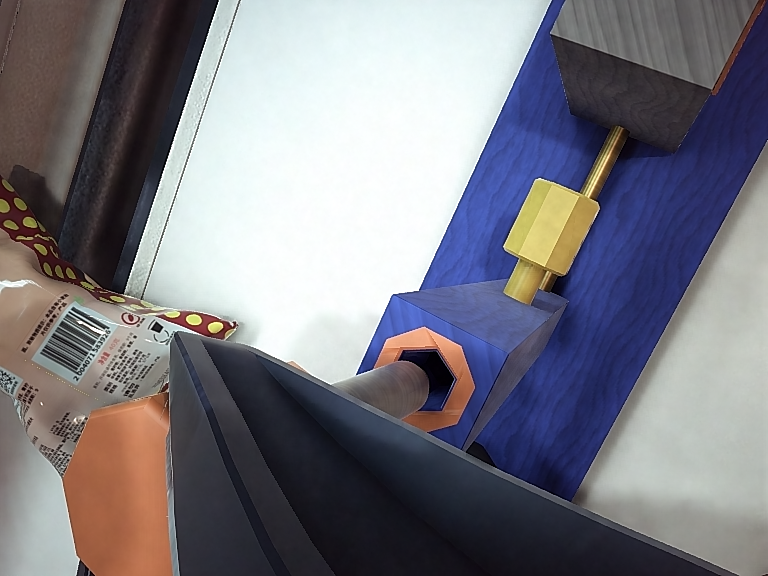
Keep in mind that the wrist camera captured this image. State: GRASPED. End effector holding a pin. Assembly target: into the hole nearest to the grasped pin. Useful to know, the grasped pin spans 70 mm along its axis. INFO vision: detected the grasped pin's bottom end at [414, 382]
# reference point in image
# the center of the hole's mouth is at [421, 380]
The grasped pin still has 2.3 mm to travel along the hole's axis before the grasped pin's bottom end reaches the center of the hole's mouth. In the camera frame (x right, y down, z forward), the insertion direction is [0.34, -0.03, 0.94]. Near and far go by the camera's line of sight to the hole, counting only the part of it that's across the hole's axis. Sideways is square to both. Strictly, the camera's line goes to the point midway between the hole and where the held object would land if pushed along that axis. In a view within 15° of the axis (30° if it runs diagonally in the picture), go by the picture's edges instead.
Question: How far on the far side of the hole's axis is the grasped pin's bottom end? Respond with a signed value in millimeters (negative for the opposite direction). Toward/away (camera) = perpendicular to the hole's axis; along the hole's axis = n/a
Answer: 0.7
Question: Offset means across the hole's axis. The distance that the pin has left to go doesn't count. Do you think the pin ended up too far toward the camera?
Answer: No
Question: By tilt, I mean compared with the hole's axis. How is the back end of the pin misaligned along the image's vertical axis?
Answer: Tilted up
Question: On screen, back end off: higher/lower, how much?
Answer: Higher, 3°
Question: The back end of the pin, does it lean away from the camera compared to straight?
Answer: Yes
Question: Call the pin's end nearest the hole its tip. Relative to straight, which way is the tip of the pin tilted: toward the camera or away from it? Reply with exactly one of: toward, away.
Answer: toward
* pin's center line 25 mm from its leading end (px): [354, 409]
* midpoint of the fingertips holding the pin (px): [193, 422]
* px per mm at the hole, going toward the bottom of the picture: 5.1
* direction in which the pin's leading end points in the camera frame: [0.42, -0.03, 0.91]
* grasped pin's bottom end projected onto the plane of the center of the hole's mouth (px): [417, 380]
